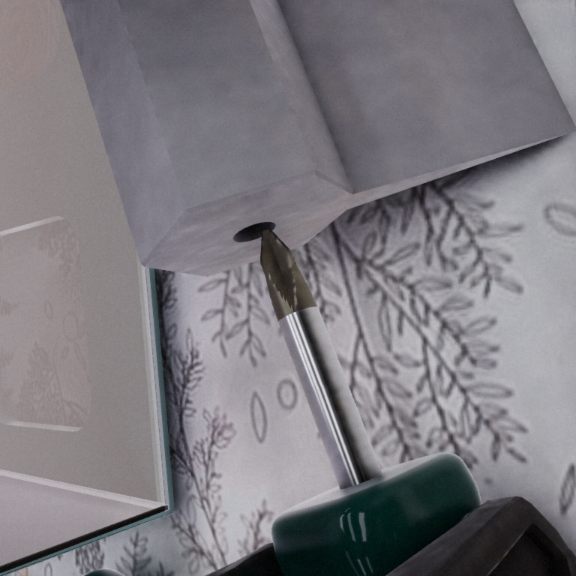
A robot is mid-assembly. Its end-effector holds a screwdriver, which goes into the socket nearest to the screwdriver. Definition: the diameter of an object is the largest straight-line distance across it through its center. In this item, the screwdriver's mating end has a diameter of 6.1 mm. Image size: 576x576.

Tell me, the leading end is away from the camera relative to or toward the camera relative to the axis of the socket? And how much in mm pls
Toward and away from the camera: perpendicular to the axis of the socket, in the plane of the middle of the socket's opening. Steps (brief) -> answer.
Leading end at [266, 231], socket at [254, 232]
Gap along the axis ≈ 2.8 mm
Pushed straight in, it lands at [260, 213]
Its miss has a component of 15.5 px toward the camera
Scale that way ≈ 2.19 px/mm
Offset = 15.5 / 2.19 = 7.1 mm
Final answer: Toward, 7.1 mm
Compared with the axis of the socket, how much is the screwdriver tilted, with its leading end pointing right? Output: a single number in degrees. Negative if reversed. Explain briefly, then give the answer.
Leading end at [266, 231]
30 mm back along its center line: [340, 427]
If it were straight, that would be at [337, 428]
The difference has a component of 3.7 px right
At about 7.33 px/mm, that's 3.7 / 7.33 = 0.5 mm
Its back end leans asin(0.5 / 30) = 1° that way, so its leading end points left
Final answer: -1
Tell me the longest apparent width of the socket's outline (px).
45 px
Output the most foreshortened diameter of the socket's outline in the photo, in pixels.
15 px
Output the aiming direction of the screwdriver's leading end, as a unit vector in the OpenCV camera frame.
[-0.35, -0.91, 0.22]
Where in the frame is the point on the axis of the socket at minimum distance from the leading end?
[260, 248]
